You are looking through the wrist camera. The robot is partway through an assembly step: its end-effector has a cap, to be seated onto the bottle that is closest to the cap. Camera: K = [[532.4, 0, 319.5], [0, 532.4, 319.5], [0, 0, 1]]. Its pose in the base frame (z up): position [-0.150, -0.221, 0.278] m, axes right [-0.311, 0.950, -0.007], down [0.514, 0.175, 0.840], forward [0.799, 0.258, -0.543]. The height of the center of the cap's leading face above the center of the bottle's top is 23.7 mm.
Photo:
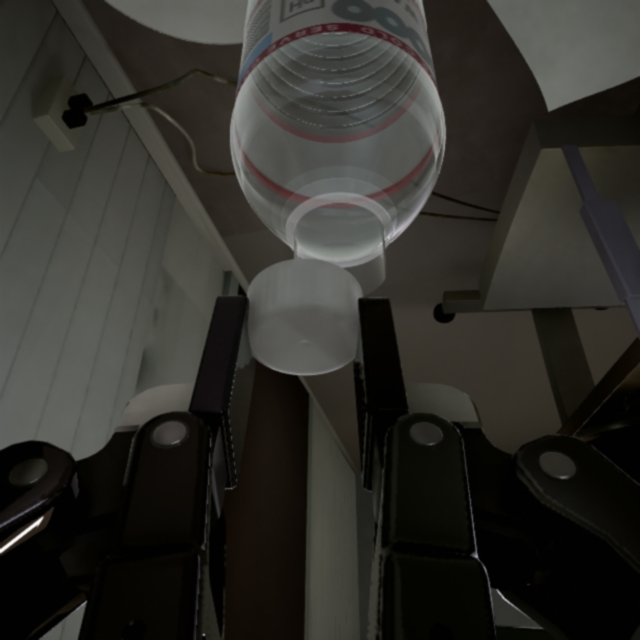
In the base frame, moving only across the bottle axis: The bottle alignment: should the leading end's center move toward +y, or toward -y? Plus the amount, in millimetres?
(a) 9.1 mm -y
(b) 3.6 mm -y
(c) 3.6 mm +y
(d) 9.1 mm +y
d

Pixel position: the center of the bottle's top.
(339, 235)

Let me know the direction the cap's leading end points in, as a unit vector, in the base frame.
[0.12, 0.02, -0.99]

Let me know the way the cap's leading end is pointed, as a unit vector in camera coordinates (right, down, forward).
[-0.01, -0.77, 0.64]

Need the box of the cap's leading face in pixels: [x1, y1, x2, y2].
[247, 258, 362, 336]

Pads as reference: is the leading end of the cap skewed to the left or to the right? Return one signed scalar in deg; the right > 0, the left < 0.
-0.2

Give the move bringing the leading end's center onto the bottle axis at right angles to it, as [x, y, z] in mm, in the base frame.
[0.7, 9.1, 0.0]

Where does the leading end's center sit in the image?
(305, 300)

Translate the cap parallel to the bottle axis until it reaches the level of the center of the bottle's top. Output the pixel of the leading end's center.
(307, 226)

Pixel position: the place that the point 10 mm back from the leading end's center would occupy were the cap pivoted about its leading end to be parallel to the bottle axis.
(304, 336)

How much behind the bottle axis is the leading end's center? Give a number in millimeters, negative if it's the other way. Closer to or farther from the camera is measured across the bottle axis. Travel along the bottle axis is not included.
-3.5

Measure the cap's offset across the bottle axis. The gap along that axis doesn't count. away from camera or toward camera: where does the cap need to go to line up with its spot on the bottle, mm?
away from camera, 3.5 mm

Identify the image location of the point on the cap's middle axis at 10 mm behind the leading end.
(304, 333)

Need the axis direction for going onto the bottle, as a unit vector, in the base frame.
[0.00, 0.00, -1.00]

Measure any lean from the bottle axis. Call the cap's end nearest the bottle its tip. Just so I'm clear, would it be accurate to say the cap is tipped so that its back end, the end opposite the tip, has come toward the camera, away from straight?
Yes

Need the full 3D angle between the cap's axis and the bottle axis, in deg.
7.0°
